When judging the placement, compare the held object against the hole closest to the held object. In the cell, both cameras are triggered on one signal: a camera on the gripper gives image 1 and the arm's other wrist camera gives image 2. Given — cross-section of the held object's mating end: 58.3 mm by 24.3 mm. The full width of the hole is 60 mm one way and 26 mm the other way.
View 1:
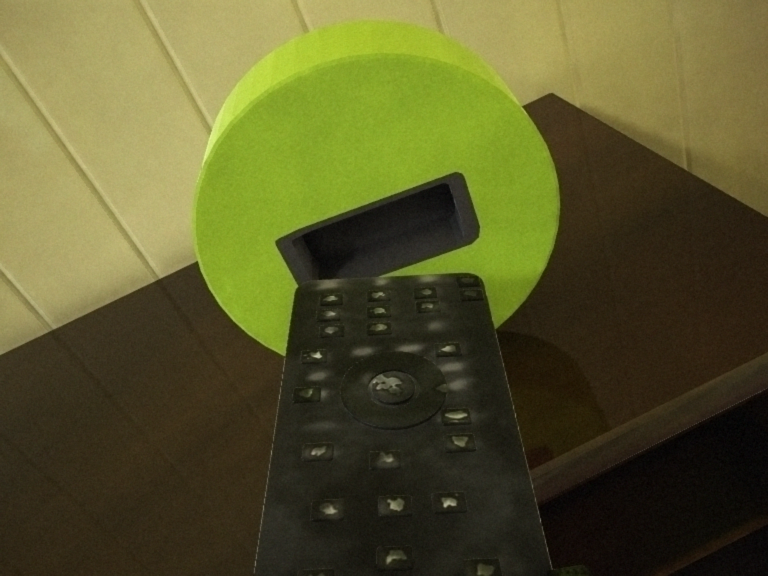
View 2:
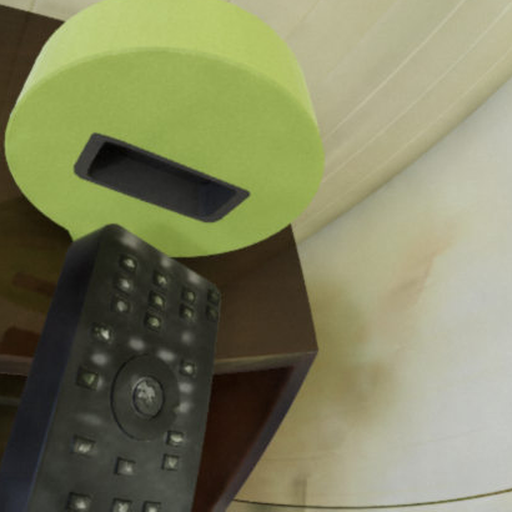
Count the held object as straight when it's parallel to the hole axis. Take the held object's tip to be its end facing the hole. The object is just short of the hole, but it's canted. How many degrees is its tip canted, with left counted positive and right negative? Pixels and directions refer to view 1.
-4°
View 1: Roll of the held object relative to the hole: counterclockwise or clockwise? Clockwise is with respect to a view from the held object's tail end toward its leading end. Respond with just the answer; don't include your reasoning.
clockwise
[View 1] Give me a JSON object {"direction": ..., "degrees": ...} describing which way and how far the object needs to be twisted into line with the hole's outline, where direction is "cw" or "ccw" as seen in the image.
{"direction": "ccw", "degrees": 17}
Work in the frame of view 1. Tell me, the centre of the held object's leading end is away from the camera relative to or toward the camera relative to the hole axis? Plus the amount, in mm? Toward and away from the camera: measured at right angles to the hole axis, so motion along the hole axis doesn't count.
away, 1.5 mm
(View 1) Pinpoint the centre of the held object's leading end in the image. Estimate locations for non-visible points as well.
[389, 302]
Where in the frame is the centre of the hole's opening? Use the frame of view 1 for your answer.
[380, 239]
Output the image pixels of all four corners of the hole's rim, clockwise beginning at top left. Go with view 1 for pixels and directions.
[289, 238], [448, 180], [468, 239], [317, 292]
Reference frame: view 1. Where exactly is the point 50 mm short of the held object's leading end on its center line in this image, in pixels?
[395, 420]
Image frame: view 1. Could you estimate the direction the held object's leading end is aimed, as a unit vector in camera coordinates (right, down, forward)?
[-0.02, -0.60, 0.80]
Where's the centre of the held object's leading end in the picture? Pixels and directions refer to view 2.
[149, 264]
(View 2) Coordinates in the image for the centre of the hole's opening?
[161, 184]
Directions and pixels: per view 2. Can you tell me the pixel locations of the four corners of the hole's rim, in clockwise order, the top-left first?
[106, 139], [239, 191], [205, 219], [83, 175]
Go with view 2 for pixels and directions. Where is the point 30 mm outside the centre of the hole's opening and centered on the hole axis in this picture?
[155, 248]
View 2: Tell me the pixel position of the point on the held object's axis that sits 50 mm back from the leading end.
[122, 398]
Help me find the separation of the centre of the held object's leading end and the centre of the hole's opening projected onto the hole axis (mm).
36.4 mm
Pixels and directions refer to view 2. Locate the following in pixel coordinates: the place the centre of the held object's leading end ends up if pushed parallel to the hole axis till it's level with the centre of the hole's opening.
[158, 185]
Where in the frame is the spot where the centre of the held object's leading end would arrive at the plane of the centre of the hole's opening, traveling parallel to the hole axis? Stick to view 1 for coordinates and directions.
[379, 242]
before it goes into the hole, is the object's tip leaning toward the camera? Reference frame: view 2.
no
